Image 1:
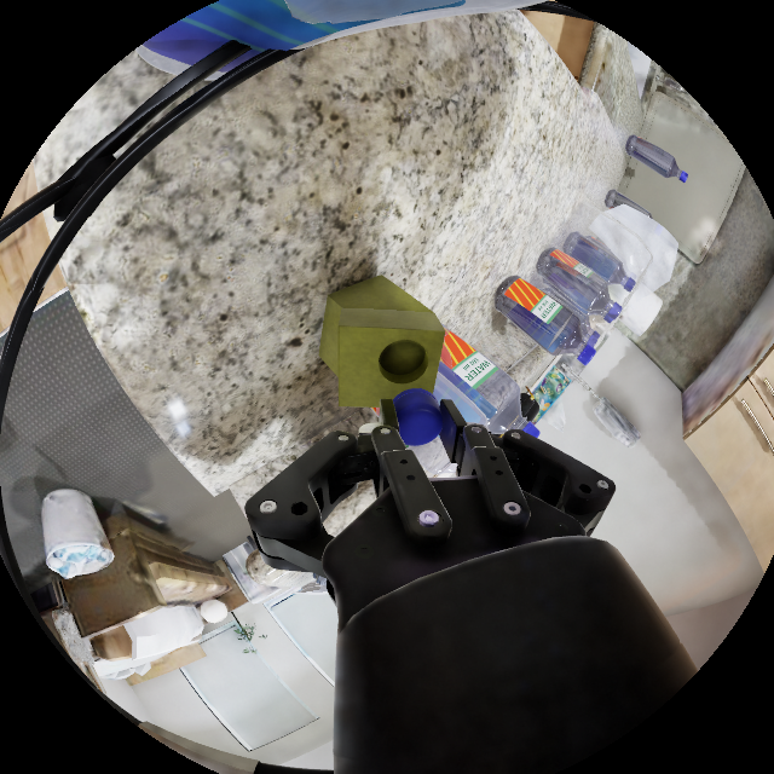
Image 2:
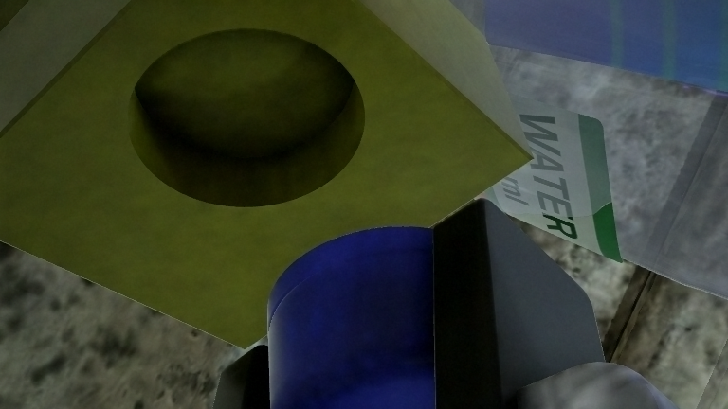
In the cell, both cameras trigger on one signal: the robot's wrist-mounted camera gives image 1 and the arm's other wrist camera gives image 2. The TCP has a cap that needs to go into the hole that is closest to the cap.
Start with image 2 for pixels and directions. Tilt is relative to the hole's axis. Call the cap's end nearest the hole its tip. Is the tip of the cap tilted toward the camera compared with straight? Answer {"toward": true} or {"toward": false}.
{"toward": false}
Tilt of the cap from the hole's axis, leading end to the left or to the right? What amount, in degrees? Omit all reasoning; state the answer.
right, 3 deg
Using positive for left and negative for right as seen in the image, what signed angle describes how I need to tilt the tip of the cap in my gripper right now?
3°
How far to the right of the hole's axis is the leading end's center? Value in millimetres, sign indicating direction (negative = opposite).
15.1
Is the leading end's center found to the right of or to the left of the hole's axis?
right
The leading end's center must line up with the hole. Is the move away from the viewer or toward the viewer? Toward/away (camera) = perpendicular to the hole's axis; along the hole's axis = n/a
toward
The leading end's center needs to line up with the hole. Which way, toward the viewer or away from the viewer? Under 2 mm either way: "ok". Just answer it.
toward
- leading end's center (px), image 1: (413, 409)
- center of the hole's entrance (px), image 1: (403, 362)
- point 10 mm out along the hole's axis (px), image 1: (405, 370)
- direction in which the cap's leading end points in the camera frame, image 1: [-0.06, -0.52, 0.85]
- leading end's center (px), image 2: (388, 306)
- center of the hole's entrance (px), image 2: (249, 127)
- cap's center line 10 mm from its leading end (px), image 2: (397, 372)
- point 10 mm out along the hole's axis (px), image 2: (252, 177)
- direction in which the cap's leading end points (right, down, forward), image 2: [-0.09, -0.71, 0.70]
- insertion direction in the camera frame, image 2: [-0.14, -0.73, 0.67]
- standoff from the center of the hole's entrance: 26.1 mm
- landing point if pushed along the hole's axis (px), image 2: (360, 165)
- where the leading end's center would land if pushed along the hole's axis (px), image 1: (408, 385)
